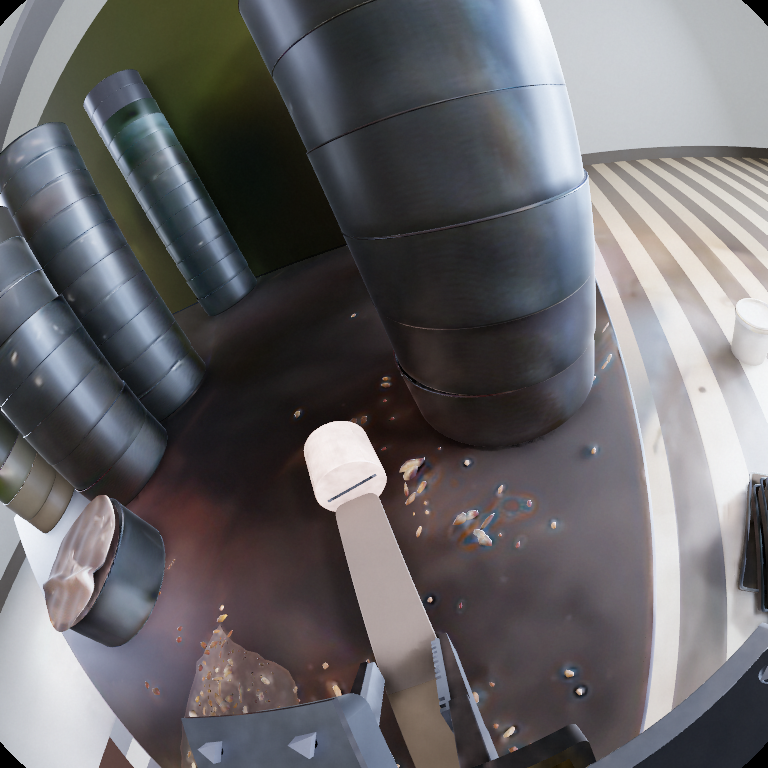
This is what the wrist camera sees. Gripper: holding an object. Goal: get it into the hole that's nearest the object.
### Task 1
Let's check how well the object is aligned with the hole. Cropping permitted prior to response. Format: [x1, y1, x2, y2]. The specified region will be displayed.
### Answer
[260, 430, 510, 680]
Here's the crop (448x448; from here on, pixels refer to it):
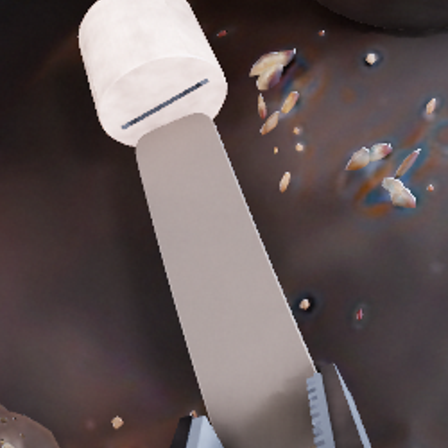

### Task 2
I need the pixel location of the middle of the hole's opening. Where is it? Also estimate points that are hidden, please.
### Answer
[164, 104]

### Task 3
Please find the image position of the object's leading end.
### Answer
[169, 123]

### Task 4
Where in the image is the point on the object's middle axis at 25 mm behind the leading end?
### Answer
[188, 182]

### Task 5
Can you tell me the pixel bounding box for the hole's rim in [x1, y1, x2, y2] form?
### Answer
[127, 82, 202, 126]

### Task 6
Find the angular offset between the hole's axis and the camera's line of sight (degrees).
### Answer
49

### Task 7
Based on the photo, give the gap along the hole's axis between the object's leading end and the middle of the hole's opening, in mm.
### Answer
8.9

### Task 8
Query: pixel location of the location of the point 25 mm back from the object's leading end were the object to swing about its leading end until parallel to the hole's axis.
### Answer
[192, 180]

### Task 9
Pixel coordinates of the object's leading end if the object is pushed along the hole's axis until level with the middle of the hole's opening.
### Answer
[162, 104]

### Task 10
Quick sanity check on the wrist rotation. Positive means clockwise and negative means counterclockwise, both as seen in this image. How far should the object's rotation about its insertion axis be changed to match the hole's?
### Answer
-6°

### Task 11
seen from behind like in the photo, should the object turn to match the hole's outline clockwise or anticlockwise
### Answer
anticlockwise

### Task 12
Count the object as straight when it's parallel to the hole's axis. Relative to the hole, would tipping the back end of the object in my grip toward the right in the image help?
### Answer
Yes

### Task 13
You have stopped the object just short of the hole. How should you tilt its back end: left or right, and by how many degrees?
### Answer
Right, 3°

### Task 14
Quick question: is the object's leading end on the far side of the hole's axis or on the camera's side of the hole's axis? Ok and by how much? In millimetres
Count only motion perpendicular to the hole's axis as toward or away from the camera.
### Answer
0.3 mm to the camera's side

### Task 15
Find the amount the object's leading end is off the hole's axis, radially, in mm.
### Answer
0.7
